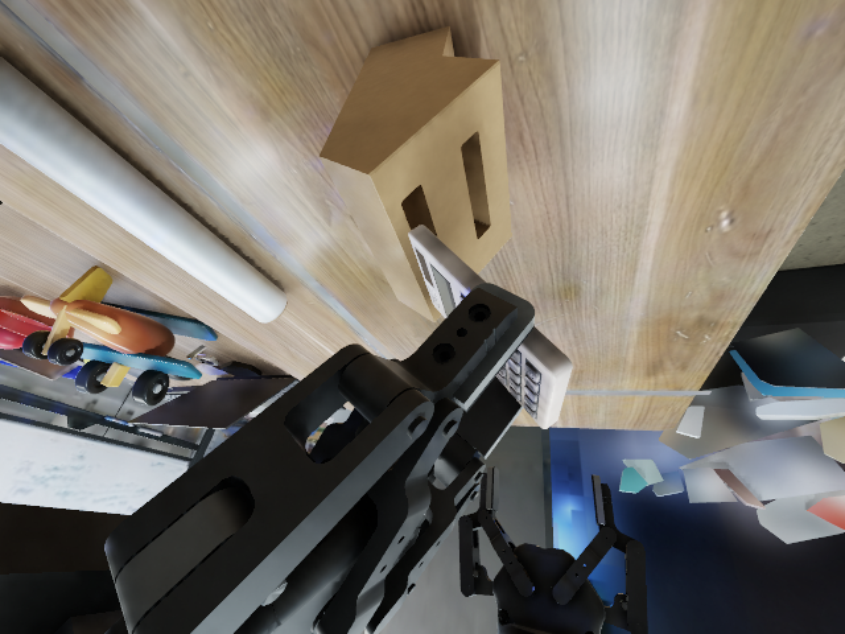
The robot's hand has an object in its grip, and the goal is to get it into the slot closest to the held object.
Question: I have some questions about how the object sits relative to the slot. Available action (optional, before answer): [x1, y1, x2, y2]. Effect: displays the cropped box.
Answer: [270, 100, 690, 520]
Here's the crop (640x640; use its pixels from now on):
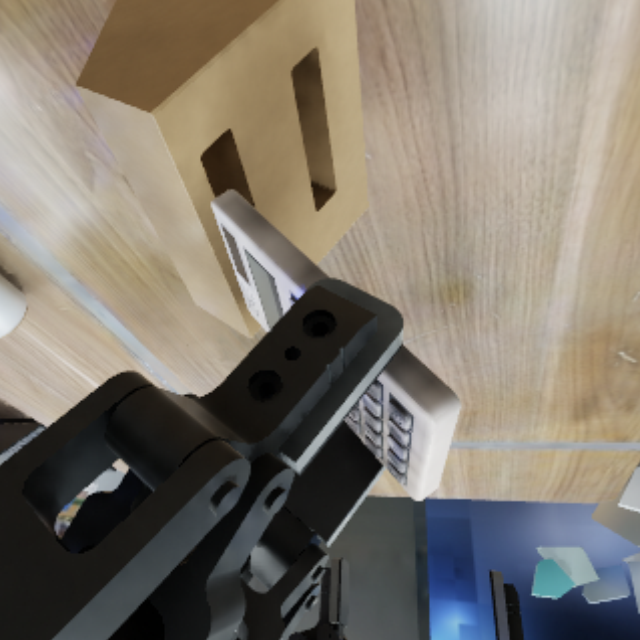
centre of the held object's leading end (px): (240, 255)
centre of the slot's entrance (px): (241, 216)
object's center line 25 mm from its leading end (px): (284, 302)
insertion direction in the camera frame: [-0.71, -0.46, 0.53]
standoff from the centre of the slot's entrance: 8.5 mm
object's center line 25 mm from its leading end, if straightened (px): (301, 288)
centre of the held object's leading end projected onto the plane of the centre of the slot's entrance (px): (222, 246)
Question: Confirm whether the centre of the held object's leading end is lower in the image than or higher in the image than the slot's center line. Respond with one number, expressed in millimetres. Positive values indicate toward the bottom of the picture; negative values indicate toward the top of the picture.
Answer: 11.4
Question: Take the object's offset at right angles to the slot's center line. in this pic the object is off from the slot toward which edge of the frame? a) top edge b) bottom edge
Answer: b
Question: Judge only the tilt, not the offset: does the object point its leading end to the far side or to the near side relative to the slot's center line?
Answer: far side
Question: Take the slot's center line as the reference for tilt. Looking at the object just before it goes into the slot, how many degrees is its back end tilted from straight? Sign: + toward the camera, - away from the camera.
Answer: +8°
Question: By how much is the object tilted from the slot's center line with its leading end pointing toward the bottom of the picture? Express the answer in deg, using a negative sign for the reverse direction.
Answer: -14
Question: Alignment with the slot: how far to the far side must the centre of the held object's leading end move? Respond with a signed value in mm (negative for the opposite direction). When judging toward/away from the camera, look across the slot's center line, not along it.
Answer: 2.3
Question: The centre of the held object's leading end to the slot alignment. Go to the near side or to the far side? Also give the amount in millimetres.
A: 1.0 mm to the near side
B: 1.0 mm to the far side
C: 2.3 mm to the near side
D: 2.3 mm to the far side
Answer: D
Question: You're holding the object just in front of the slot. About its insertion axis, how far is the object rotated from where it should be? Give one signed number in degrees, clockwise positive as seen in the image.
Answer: +2°
